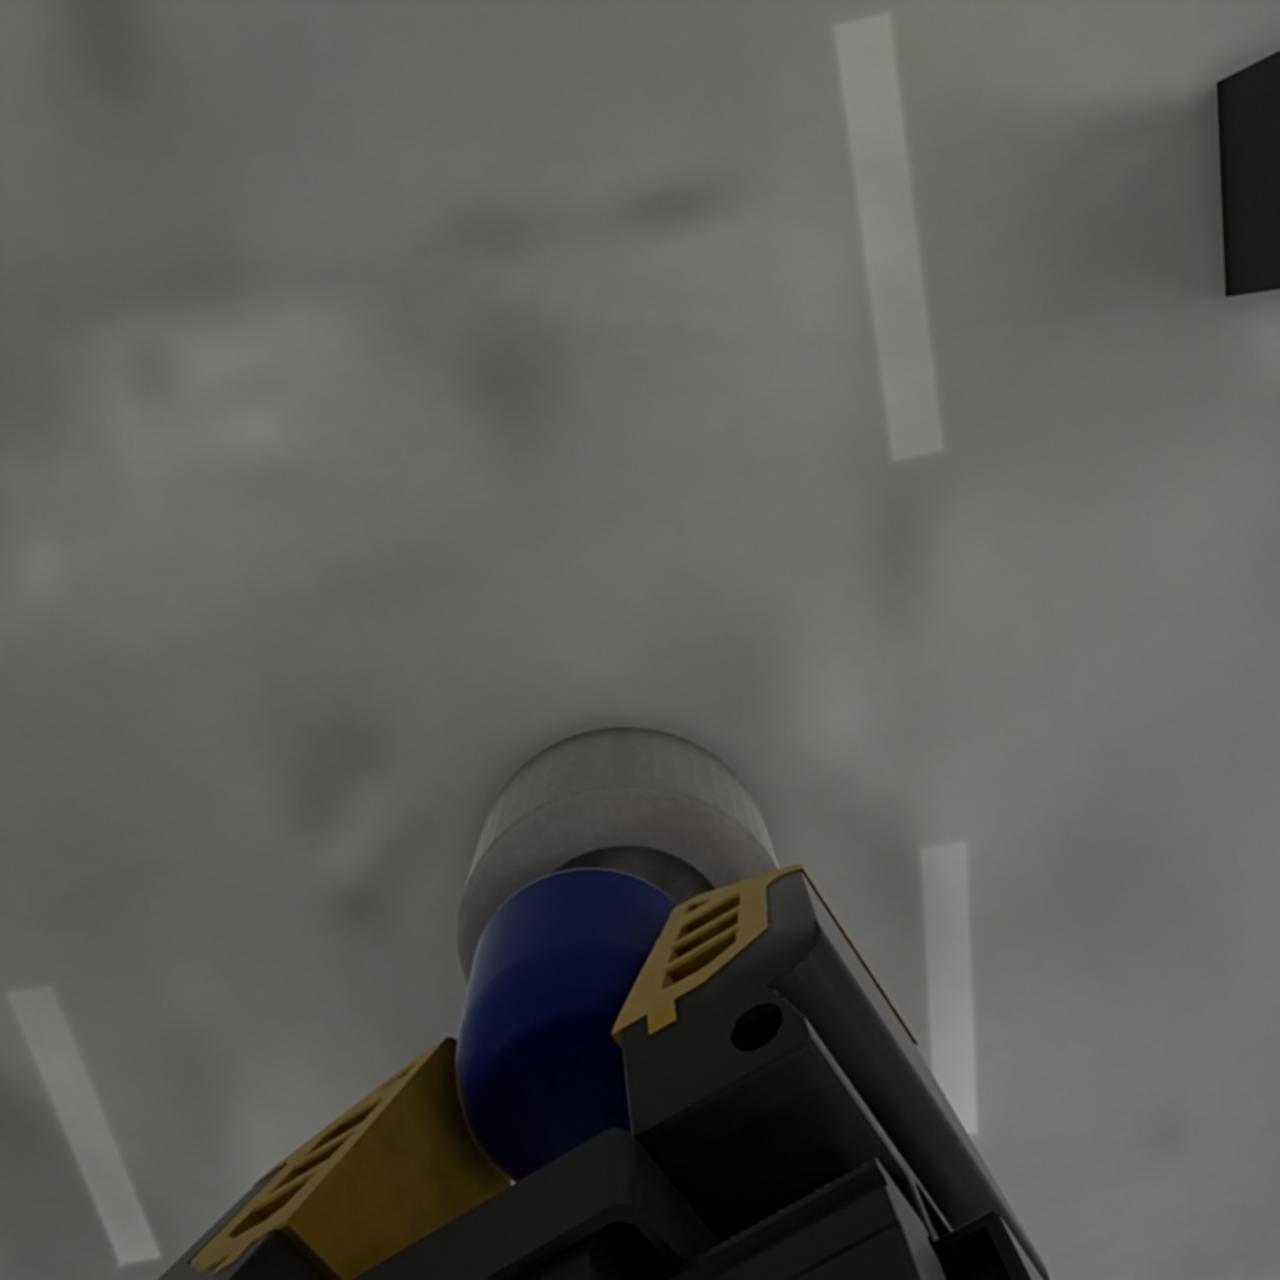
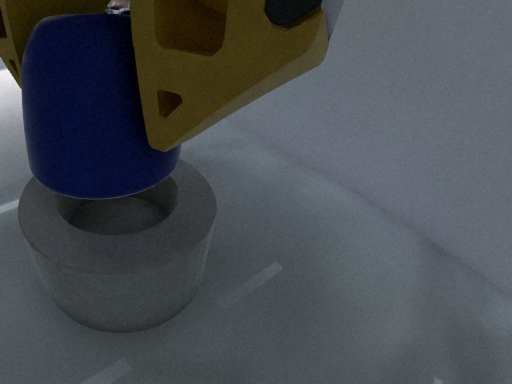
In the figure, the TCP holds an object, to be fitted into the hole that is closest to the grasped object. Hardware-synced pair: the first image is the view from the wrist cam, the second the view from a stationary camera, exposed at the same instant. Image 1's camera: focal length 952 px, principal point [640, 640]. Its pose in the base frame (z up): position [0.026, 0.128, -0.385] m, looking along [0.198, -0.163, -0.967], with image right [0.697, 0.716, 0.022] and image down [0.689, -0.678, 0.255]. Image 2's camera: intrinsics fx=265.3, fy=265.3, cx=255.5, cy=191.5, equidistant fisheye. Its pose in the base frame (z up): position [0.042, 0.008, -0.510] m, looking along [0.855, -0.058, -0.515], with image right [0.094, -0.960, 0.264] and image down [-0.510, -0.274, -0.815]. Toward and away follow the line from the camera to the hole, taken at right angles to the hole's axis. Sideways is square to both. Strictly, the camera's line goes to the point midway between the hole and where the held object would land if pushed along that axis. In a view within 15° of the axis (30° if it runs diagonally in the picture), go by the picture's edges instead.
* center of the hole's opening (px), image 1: [625, 941]
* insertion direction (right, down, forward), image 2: [-0.26, 0.82, 0.52]
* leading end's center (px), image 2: [104, 157]
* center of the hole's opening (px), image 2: [116, 189]
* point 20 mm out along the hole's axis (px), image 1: [626, 999]
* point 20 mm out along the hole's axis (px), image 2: [116, 135]
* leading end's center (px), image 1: [589, 965]

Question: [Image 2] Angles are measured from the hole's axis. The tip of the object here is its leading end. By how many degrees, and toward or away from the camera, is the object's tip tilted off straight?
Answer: 2 degrees, toward the camera.

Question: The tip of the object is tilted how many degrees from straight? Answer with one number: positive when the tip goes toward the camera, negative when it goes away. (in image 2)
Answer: +2°
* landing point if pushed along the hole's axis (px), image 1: [591, 919]

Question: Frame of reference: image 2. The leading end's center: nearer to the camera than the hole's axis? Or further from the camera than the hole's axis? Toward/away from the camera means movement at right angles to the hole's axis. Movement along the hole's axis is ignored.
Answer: nearer

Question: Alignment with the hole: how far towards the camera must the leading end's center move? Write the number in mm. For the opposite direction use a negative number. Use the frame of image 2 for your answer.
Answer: -8.2
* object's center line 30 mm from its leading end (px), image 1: [588, 1073]
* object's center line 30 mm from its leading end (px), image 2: [109, 48]
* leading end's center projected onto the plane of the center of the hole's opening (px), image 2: [106, 204]
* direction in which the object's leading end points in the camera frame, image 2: [-0.24, 0.83, 0.50]
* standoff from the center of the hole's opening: 16.7 mm

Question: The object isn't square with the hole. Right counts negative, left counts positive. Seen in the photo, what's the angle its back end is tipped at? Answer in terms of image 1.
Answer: -2°
